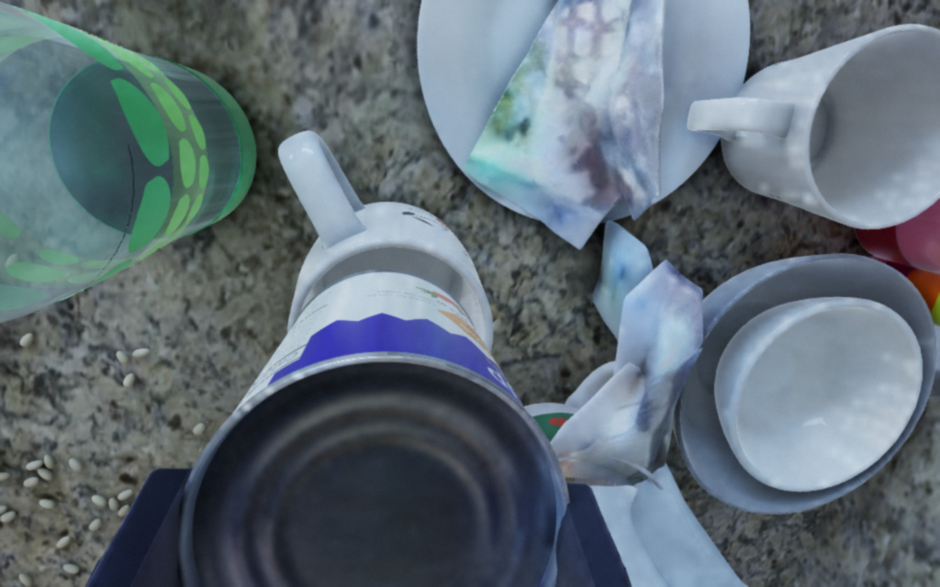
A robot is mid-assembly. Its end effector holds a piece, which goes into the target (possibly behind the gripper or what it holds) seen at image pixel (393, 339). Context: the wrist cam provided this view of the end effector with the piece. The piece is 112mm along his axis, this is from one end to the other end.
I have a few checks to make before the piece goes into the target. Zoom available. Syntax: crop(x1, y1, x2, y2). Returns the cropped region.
crop(220, 7, 800, 587)
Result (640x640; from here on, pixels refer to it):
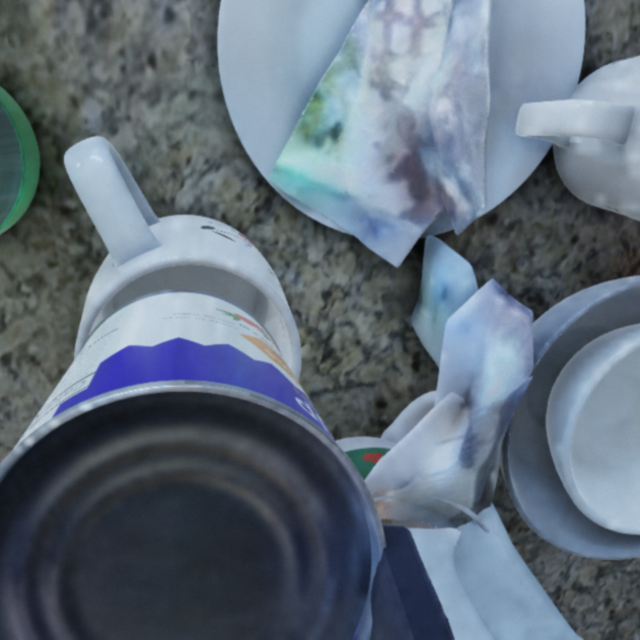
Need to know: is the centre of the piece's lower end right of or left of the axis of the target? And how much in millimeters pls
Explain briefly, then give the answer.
Leading end at x=181, y=395, target at x=191, y=366
Gap along the axis ≈ 28.3 mm
Pushed straight in, it lands at x=180, y=366
Its miss has a component of 10.2 px left
Scale that way ≈ 2.58 px/mm
Offset = 10.2 / 2.58 = 4.0 mm
Final answer: 4.0 mm left
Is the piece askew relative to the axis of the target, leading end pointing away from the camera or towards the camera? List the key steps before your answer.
Leading end at x=181, y=395
50 mm back along its center line: x=181, y=452
If it were straight, that would be at x=184, y=469
The difference has a component of 16.9 px towards the camera
At about 3.29 px/mm, that's 16.9 / 3.29 = 5.1 mm
Its tail end leans asin(5.1 / 50) = 6° that way, so its leading end points away from the camera
Final answer: Away
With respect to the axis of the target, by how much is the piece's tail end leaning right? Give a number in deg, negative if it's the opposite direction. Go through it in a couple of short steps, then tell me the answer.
Leading end at x=181, y=395
50 mm back along its center line: x=181, y=452
If it were straight, that would be at x=184, y=469
The difference has a component of 2.0 px left
At about 3.74 px/mm, that's 2.0 / 3.74 = 0.5 mm
Its tail end leans asin(0.5 / 50) = 1° that way, so its leading end points right
Final answer: -1
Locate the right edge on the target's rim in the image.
x=294, y=360
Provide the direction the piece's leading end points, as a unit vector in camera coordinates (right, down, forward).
[-0.14, -0.18, 0.97]
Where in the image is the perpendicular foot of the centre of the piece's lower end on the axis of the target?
x=193, y=395
